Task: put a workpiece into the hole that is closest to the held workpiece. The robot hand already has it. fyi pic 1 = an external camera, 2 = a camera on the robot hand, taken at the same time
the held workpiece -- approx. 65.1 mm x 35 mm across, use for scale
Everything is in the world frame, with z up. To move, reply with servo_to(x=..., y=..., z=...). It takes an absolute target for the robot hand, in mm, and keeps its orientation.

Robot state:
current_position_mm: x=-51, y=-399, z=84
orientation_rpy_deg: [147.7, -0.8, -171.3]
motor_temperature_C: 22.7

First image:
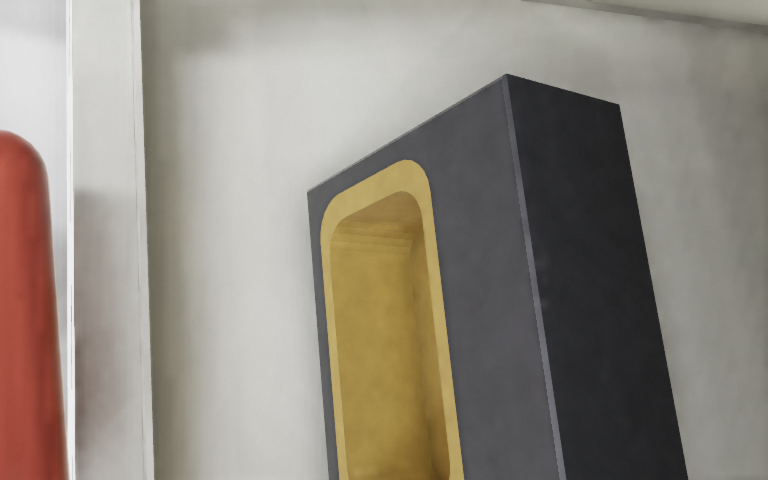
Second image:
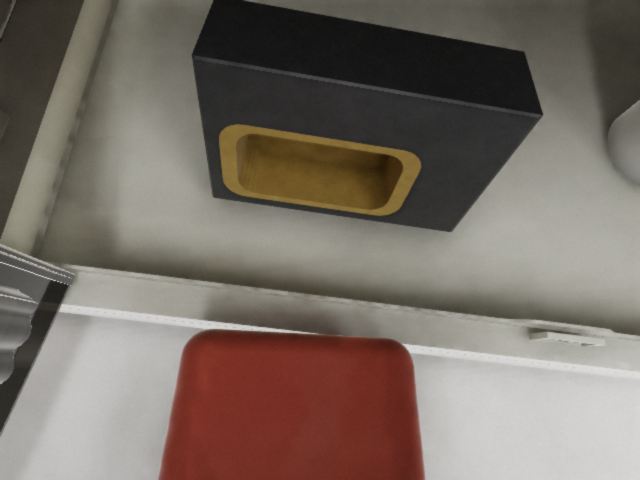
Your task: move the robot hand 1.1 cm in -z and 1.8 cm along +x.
servo_to(x=-33, y=-399, z=73)
